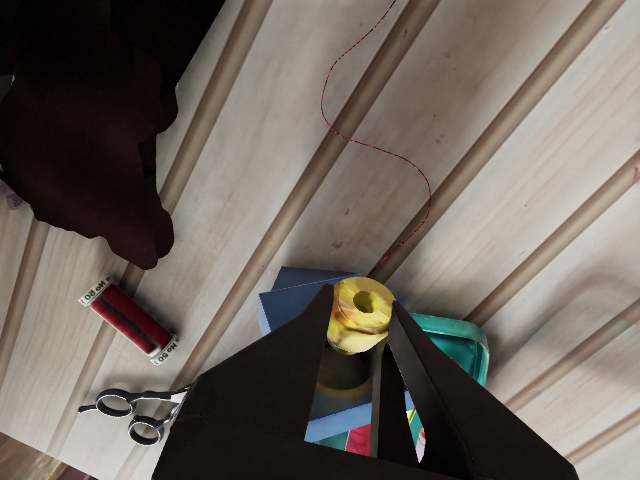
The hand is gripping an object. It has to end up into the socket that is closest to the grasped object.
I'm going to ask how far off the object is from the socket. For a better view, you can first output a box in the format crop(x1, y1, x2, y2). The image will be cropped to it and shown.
crop(260, 270, 410, 420)
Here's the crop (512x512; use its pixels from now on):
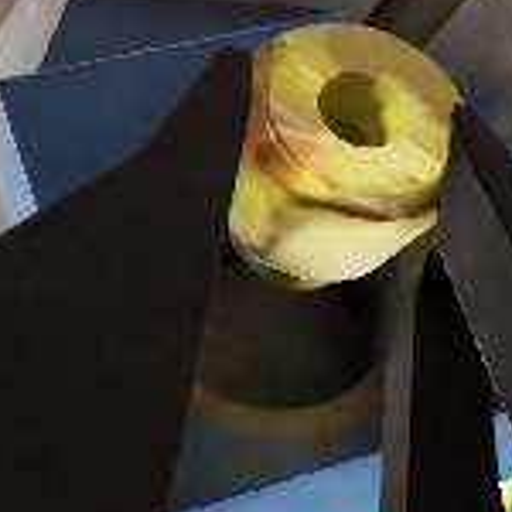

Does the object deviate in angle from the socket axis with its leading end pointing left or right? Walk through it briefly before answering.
Leading end at (291, 231)
20 mm back along its center line: (352, 125)
If it were straight, that would be at (323, 106)
The difference has a component of 33.4 px right
At about 10.69 px/mm, that's 33.4 / 10.69 = 3.1 mm
Its rear end leans asin(3.1 / 20) = 9° that way, so its leading end points left
Answer: left

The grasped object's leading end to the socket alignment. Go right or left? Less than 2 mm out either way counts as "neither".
neither

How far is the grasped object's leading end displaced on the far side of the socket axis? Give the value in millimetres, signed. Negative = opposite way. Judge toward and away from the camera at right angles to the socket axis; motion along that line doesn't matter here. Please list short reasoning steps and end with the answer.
Leading end at (291, 231), socket at (269, 292)
Gap along the axis ≈ 8.5 mm
Pushed straight in, it lands at (279, 278)
Its miss has a component of 16.4 px away from the camera
Scale that way ≈ 7.9 px/mm
Offset = 16.4 / 7.9 = 2.1 mm
Answer: 2.1

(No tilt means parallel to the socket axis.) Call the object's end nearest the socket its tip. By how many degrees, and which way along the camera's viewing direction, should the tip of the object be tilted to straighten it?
3° toward the camera

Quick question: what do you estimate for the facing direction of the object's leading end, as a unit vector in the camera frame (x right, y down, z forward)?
[-0.25, 0.67, 0.70]

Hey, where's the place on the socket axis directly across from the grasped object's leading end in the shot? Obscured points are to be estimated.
(281, 246)

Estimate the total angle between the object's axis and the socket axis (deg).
10°
